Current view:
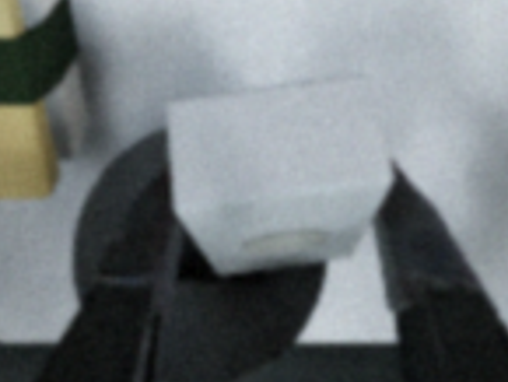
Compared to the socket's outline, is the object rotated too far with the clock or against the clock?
against

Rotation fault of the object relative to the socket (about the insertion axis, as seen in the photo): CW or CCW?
CCW

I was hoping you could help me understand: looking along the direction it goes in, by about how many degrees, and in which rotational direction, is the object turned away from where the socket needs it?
7° counterclockwise

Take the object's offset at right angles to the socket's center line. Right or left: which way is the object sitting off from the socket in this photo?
right

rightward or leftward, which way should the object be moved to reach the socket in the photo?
leftward

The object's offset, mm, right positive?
23 mm

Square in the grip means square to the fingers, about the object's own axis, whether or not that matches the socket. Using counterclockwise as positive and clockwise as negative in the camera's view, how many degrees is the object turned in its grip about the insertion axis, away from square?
+7°
